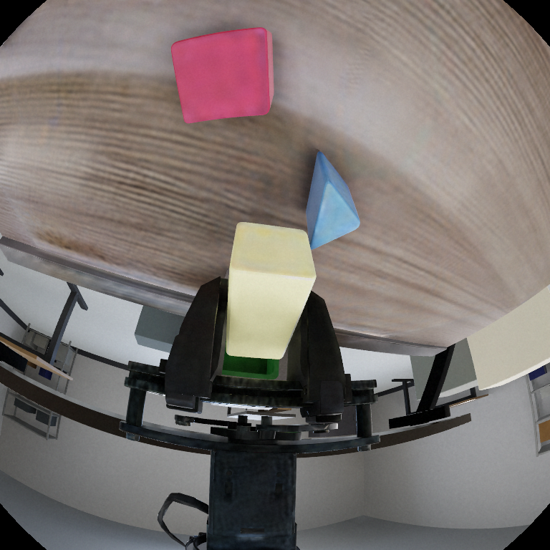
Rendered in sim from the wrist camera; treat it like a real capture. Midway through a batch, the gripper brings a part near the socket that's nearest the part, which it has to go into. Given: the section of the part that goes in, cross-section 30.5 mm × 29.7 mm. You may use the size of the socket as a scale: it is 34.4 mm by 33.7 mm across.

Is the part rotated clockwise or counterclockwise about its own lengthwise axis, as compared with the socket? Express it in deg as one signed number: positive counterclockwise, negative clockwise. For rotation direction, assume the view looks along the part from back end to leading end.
+1
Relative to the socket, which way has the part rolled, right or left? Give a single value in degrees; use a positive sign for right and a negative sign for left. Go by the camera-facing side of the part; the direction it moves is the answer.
+1
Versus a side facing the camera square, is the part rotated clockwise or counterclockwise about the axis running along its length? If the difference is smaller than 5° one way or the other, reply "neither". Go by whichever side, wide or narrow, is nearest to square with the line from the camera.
Counterclockwise
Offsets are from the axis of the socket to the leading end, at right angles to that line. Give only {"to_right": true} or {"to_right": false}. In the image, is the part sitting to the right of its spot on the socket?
{"to_right": true}
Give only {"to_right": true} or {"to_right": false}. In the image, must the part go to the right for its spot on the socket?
{"to_right": false}
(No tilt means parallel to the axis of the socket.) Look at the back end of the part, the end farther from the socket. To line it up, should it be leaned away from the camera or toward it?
Toward it
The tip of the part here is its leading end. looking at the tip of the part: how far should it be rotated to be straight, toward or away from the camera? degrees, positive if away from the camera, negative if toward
+9°
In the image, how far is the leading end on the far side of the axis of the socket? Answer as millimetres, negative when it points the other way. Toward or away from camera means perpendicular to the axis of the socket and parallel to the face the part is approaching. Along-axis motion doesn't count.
-0.1
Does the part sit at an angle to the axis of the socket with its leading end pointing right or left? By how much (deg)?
Right, 2°
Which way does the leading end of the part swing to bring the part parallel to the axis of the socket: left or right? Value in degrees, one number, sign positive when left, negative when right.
+2
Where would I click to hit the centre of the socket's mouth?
(248, 346)
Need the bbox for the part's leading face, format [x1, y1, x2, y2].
[225, 309, 283, 360]
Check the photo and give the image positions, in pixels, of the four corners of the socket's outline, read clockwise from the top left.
(224, 318), (275, 324), (273, 375), (217, 369)
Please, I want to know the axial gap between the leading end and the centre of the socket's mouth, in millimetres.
21.6 mm
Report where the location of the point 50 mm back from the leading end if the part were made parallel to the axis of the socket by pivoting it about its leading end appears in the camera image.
(271, 282)
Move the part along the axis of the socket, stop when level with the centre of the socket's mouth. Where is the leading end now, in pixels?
(251, 347)
